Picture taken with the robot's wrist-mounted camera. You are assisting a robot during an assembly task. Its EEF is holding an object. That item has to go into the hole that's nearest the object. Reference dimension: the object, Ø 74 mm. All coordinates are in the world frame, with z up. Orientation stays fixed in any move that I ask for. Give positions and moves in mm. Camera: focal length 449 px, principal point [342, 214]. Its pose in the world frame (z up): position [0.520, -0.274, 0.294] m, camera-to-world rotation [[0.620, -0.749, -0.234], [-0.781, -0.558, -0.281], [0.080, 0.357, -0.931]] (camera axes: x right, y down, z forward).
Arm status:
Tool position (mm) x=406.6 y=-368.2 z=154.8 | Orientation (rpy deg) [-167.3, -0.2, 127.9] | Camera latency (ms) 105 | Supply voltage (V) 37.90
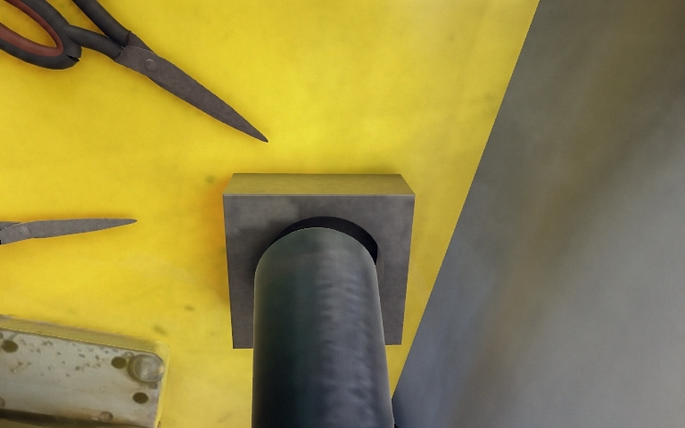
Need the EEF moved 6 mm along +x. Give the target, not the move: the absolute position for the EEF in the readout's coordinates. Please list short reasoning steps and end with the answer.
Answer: Now at x=406.6 y=-368.2 z=154.8
Move by x=6.0 y=0.0 z=0.0
x: 406.6 + 6.0 = 412.6
y: -368.2 + 0.0 = -368.2
z: 154.8 + 0.0 = 154.8
Answer: x=412.6 y=-368.2 z=154.8
